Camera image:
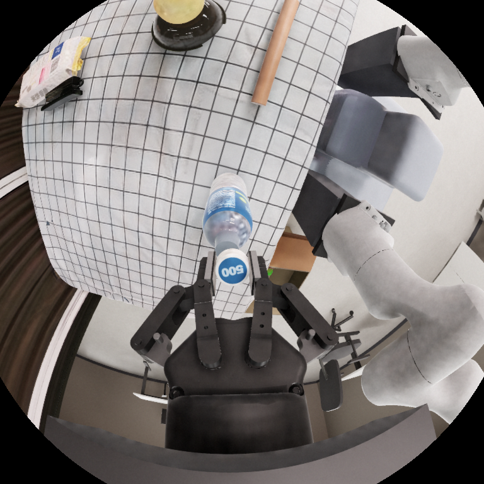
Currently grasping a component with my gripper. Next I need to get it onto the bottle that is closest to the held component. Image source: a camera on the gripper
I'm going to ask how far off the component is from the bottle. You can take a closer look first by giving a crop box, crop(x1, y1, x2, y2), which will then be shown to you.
crop(170, 220, 270, 320)
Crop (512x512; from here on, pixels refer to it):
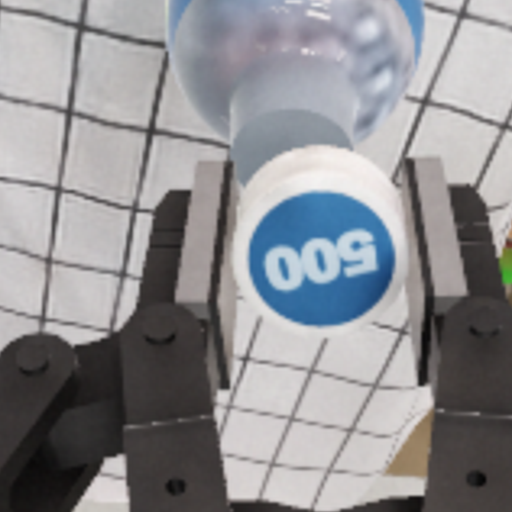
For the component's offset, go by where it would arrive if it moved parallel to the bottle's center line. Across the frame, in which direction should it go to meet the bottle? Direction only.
left
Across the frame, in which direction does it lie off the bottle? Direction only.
right
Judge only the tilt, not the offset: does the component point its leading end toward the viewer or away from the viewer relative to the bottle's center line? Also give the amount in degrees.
23° away
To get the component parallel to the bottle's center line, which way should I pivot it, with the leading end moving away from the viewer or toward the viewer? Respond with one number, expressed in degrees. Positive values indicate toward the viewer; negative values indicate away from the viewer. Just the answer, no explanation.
23
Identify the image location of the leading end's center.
x=320, y=227
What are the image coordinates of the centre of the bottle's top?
x=292, y=159
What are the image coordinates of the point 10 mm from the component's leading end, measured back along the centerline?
x=320, y=246
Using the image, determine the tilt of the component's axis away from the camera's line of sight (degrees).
19
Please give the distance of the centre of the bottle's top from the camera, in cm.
19.7 cm
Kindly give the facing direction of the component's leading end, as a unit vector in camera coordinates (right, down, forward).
[-0.06, -0.22, 0.97]
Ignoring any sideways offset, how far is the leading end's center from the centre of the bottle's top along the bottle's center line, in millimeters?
20.6 mm
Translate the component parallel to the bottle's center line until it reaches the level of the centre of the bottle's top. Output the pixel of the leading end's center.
x=318, y=158
